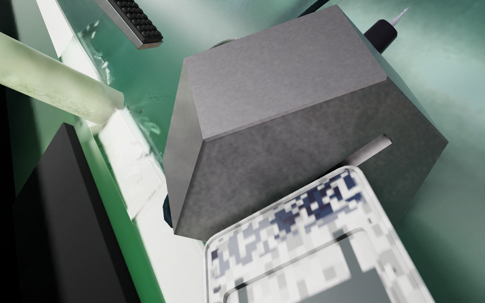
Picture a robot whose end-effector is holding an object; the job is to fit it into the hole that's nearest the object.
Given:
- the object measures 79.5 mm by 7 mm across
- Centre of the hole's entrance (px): (309,190)
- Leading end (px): (277,206)
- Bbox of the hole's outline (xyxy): [238, 133, 394, 234]
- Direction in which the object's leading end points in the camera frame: [-0.11, -0.59, 0.80]
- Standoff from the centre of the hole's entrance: 3.6 mm
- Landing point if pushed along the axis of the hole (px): (275,199)
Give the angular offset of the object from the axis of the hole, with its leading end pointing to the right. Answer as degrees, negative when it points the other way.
3
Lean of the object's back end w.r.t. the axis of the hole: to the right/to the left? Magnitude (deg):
3 deg left
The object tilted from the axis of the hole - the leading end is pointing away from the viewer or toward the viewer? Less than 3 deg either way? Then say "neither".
Away
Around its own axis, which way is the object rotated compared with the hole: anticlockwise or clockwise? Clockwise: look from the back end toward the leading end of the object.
Clockwise
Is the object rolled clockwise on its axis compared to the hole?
Yes
